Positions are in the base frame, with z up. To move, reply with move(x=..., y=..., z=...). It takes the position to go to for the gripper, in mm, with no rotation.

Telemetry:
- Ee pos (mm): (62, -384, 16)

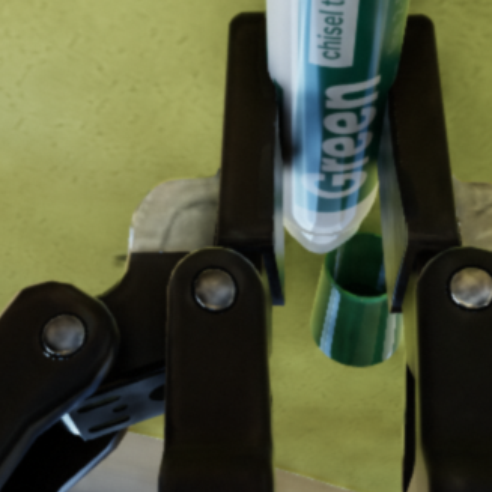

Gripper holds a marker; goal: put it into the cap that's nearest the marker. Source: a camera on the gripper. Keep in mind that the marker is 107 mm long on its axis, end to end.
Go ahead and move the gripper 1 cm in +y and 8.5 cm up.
move(x=62, y=-374, z=101)
